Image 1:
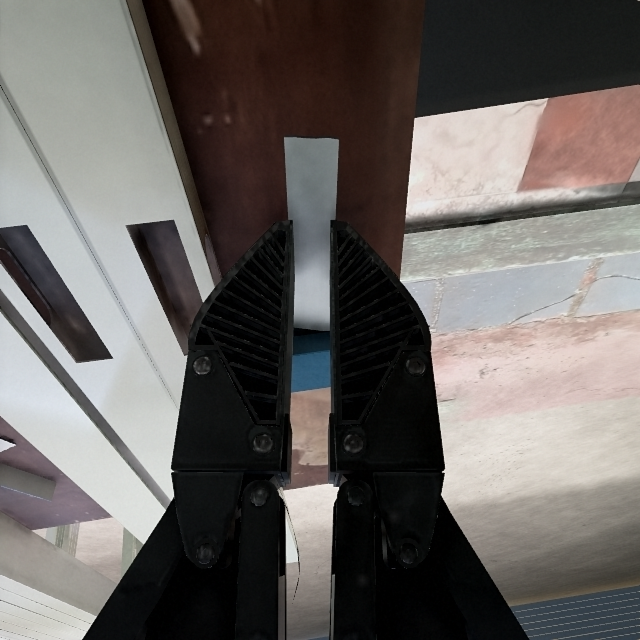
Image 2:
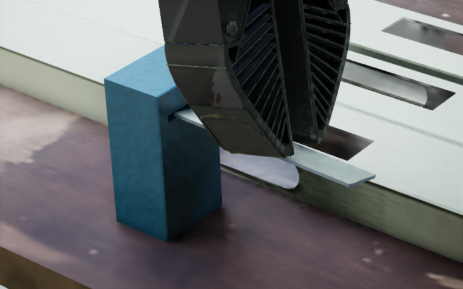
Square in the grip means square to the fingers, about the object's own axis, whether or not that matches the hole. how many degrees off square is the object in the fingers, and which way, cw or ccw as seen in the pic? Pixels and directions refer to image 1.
6° cw
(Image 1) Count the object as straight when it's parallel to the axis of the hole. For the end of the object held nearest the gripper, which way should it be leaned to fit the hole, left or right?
left
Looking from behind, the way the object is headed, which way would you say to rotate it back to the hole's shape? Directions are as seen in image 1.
Counterclockwise.
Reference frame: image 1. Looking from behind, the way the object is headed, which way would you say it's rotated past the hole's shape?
Clockwise.
